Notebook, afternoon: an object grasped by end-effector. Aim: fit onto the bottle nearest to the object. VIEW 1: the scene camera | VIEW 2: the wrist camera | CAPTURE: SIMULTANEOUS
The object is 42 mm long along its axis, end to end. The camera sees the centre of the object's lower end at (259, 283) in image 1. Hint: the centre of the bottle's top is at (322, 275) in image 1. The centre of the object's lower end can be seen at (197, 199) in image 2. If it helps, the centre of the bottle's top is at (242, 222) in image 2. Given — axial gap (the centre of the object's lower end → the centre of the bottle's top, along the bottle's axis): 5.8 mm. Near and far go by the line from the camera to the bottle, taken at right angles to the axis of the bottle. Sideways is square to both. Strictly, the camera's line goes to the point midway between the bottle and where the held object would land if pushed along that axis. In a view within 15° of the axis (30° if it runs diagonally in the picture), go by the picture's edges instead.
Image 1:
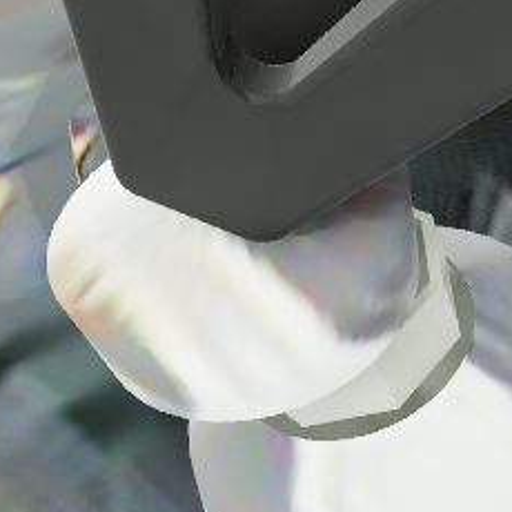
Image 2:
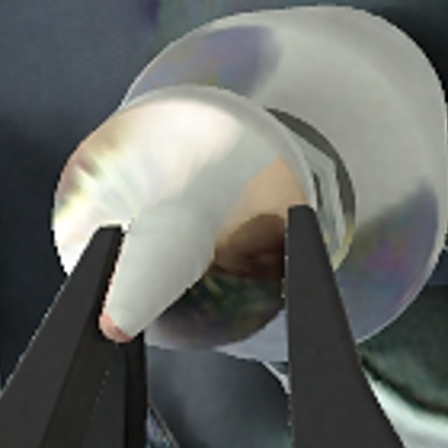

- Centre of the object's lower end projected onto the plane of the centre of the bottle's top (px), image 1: (278, 314)
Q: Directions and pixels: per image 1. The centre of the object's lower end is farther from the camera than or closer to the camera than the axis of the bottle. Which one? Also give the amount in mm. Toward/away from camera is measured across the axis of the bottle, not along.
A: 2.5 mm closer
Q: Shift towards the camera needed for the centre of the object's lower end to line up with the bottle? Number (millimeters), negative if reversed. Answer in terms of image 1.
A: -2.5
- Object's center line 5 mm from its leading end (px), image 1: (246, 253)
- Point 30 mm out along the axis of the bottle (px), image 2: (200, 273)
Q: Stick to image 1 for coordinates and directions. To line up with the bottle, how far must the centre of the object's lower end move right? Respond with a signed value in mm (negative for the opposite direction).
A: 7.1
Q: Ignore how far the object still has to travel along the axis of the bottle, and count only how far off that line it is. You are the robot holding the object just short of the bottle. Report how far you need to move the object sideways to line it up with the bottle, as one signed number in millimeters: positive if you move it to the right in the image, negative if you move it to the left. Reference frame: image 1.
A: +7.1 mm
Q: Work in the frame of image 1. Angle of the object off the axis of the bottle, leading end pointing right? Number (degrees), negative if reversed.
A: -7
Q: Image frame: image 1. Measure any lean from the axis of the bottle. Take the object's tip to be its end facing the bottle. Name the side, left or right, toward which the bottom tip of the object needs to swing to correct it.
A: right
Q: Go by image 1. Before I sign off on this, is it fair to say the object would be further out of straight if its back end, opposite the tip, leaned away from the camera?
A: No
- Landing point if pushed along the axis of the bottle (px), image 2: (205, 192)
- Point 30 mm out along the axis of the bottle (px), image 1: (212, 58)
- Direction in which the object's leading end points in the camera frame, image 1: [0.18, 0.66, 0.73]
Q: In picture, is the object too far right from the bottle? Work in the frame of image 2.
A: No
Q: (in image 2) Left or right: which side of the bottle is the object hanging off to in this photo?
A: left
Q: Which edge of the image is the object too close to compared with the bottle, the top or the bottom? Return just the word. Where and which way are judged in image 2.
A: top
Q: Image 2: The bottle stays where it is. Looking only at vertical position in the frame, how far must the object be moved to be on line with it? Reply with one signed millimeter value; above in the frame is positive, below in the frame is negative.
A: -4.6 mm
